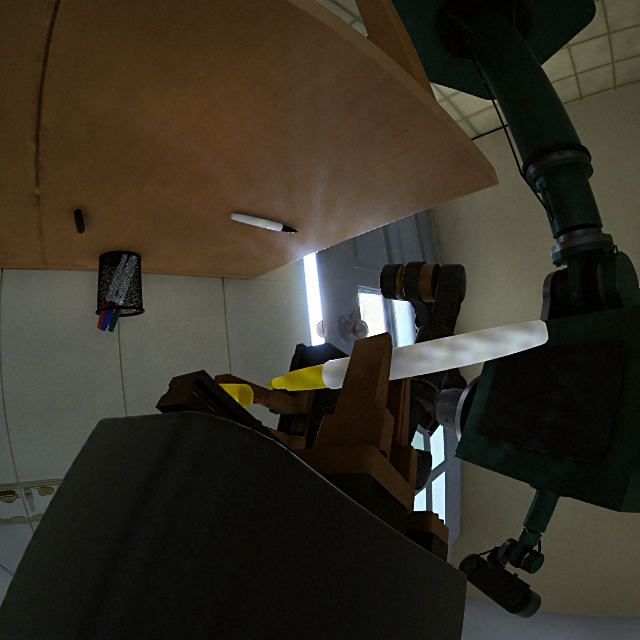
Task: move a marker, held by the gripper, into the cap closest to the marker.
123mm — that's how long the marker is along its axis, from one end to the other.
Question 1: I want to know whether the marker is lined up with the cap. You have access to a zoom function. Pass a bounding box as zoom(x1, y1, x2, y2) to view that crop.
zoom(190, 300, 340, 450)
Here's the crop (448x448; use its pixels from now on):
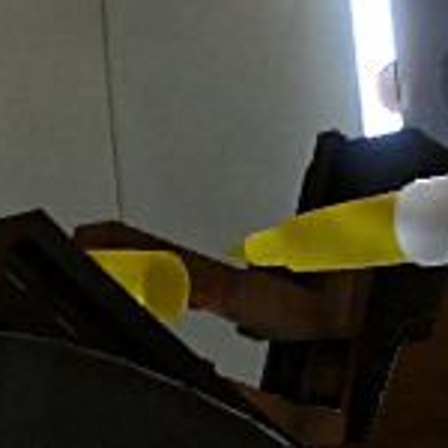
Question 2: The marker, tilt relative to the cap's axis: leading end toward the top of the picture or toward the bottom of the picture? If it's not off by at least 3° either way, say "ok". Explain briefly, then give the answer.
Leading end at x=228, y=253
30 mm back along its center line: x=380, y=230
If it were straight, that would be at x=388, y=250
The difference has a component of 19.7 px toward the top of the picture
At about 6.88 px/mm, that's 19.7 / 6.88 = 2.9 mm
Its tail end leans asin(2.9 / 30) = 6° that way, so its leading end points toward the bottom of the picture
Final answer: down
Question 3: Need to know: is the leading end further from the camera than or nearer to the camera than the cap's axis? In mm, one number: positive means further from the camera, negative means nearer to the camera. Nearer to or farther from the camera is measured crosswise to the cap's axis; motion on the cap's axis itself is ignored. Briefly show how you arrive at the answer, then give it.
Leading end at x=228, y=253, cap at x=166, y=286
Gap along the axis ≈ 24.4 mm
Pushed straight in, it lands at x=123, y=254
Its miss has a component of 43.2 px nearer to the camera
Scale that way ≈ 3.81 px/mm
Offset = 43.2 / 3.81 = 11.3 mm
Final answer: -11.3
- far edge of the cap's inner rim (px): x=187, y=286
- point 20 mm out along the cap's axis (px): x=250, y=288
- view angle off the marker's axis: 48°
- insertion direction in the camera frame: [-0.86, 0.12, 0.49]
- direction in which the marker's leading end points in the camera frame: [-0.83, 0.23, 0.52]
